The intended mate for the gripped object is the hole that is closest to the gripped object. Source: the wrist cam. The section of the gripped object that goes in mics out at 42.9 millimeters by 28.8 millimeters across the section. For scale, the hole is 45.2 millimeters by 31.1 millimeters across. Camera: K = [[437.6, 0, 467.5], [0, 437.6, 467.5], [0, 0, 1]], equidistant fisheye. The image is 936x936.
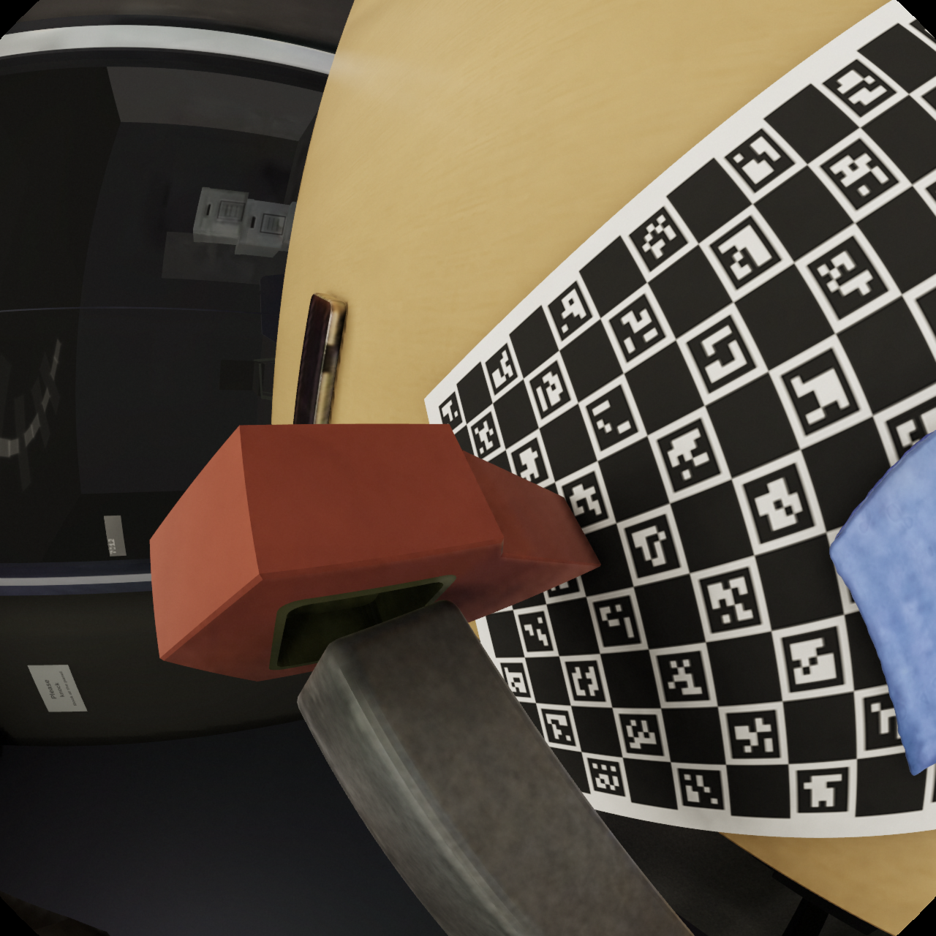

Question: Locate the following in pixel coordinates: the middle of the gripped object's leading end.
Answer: [362, 651]
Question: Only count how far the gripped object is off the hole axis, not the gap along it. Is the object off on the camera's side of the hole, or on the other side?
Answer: the camera's side
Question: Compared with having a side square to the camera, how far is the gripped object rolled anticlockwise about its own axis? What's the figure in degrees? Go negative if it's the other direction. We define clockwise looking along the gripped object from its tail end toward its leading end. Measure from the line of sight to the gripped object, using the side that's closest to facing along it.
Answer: -23
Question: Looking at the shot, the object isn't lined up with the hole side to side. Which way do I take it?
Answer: Left
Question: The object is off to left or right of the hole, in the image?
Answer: Right
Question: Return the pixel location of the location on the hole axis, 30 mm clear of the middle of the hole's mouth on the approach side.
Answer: [396, 762]
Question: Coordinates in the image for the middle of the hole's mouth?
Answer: [349, 632]
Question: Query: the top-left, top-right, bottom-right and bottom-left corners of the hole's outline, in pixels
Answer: [288, 607], [450, 578], [386, 645], [275, 668]
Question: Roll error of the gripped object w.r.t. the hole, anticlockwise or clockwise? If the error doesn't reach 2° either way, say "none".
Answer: clockwise
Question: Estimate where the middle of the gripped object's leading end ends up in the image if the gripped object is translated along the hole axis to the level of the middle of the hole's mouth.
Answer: [355, 629]
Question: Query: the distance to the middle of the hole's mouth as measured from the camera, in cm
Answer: 9.9 cm
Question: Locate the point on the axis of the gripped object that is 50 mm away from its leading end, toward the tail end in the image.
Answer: [486, 848]
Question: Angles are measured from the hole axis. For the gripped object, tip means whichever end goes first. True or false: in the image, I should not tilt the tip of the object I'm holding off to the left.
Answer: True
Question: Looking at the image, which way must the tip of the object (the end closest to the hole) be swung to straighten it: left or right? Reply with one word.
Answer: right
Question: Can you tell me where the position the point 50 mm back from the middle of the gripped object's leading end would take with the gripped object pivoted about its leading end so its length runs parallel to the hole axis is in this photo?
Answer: [451, 866]
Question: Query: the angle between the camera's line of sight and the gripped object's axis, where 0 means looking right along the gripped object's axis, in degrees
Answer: 79°
